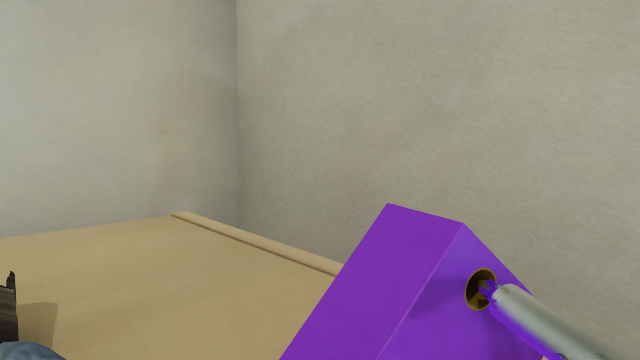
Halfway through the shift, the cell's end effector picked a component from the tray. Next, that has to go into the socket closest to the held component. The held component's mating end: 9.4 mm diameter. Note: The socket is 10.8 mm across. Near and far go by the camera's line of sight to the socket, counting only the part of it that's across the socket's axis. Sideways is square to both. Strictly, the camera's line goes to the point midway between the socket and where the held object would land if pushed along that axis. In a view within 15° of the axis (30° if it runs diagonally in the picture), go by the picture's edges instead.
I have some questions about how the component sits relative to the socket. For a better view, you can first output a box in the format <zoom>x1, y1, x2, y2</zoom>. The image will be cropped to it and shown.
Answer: <zoom>390, 160, 590, 360</zoom>
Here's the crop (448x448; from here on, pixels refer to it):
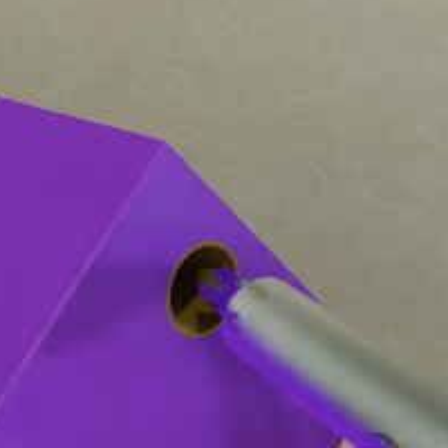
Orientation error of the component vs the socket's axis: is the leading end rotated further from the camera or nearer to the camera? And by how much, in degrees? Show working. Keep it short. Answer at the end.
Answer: If it were straight, the component would be seen about 49° from end-on
It's seen about 40° from end-on
Its back end leans 49 - 40 = 9° nearer to the camera, so its leading end points further from the camera
Final answer: Further, 9 deg
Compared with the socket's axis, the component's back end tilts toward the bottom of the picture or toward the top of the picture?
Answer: Down
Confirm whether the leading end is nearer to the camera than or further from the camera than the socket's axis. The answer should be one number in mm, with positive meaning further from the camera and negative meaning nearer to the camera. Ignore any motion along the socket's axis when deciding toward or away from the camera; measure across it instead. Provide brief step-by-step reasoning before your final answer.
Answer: Leading end at (199, 274), socket at (203, 289)
Gap along the axis ≈ 1.4 mm
Pushed straight in, it lands at (191, 271)
Its miss has a component of 18.3 px nearer to the camera
Scale that way ≈ 5.88 px/mm
Offset = 18.3 / 5.88 = 3.1 mm
Final answer: -3.1
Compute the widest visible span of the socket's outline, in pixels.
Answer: 90 px
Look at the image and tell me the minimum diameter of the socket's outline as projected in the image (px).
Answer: 62 px
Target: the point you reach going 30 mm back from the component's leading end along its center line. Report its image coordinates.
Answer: (382, 402)
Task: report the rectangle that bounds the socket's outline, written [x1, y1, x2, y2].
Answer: [170, 245, 236, 333]
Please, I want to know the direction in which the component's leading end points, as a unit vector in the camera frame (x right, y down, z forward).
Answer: [-0.27, -0.21, 0.94]
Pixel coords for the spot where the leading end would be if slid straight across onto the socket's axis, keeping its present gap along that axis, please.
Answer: (212, 292)
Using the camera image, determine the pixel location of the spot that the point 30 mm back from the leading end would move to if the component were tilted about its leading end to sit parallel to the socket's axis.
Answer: (434, 367)
